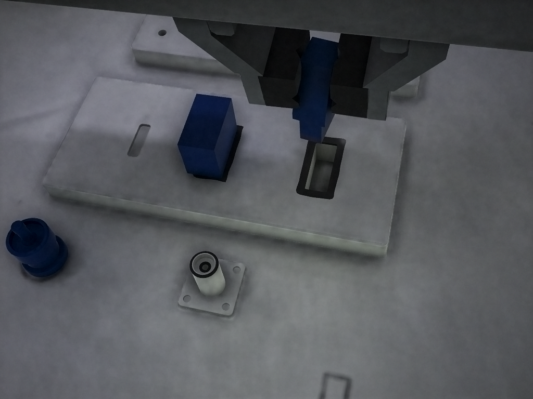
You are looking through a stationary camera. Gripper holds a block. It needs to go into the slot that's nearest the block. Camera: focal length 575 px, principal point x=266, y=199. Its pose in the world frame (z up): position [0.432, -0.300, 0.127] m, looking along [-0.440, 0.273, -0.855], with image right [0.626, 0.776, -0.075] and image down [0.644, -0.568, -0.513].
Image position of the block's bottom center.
x=321, y=118
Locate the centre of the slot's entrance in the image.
x=321, y=166
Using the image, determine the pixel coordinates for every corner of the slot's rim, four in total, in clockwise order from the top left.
x=315, y=140, x=337, y=144, x=327, y=192, x=304, y=189
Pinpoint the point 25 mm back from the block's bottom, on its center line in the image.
x=321, y=55
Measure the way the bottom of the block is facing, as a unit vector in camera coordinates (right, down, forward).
[0.08, 0.54, 0.84]
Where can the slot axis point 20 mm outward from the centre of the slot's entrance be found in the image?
x=321, y=128
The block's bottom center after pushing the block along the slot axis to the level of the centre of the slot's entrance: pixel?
x=320, y=161
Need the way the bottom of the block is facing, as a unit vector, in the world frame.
[0.02, -0.02, -1.00]
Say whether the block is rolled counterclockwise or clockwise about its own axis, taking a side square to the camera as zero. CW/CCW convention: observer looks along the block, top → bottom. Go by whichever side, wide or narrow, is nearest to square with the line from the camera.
clockwise
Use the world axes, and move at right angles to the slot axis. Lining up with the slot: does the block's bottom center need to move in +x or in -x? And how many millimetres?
+x, 1.5 mm
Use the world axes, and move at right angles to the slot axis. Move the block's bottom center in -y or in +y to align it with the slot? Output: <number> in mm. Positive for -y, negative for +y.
1.2
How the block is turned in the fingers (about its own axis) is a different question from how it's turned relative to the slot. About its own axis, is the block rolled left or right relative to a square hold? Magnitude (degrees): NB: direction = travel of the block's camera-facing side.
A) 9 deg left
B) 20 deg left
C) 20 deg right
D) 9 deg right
A
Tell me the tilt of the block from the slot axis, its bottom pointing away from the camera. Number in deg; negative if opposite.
-2
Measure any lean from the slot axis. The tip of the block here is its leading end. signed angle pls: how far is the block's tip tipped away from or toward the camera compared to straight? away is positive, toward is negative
-2°
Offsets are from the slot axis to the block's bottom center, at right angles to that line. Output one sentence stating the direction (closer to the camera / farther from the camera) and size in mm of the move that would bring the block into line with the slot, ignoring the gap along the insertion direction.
Move it 1.9 mm closer to the camera.
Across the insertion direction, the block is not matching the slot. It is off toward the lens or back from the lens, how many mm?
Back from the lens, 1.9 mm.
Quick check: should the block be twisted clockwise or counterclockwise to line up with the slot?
counterclockwise
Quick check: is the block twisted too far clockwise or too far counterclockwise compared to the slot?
clockwise
